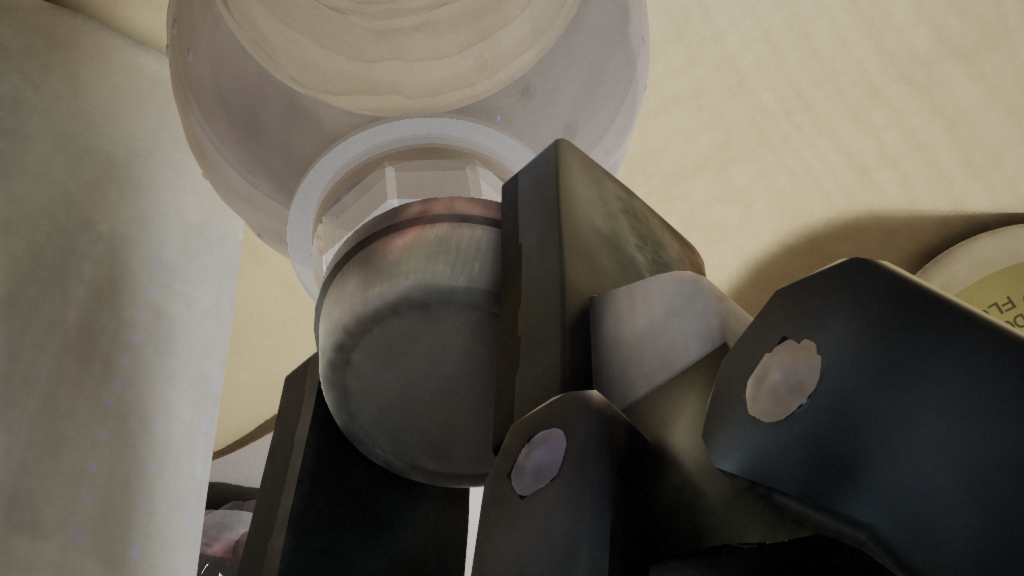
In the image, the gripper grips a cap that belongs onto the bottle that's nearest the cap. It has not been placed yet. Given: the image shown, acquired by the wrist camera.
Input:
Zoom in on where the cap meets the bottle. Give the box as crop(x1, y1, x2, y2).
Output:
crop(190, 40, 720, 570)
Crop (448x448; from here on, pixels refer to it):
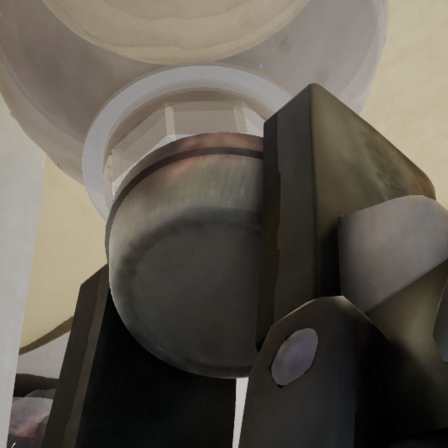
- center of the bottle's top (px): (206, 210)
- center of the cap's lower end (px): (230, 238)
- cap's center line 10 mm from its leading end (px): (224, 291)
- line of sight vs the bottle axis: 39°
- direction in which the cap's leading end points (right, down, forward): [0.03, -0.58, 0.81]
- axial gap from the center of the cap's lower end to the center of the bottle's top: 5.5 mm
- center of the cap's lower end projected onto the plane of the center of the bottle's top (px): (226, 209)
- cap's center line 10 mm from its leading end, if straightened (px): (238, 295)
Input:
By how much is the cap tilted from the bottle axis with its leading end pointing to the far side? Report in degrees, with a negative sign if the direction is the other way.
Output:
+4
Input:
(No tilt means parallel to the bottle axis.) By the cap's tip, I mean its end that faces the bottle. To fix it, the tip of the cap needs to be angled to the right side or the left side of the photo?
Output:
It needs to be angled to the left side.
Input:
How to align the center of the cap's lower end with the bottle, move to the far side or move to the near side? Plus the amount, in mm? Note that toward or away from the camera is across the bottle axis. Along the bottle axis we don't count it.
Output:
0.3 mm to the near side
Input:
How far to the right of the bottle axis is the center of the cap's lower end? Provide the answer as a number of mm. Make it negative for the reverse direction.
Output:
+2.6
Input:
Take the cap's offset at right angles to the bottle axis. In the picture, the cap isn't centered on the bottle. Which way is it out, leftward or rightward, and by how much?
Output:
Rightward, 2.6 mm
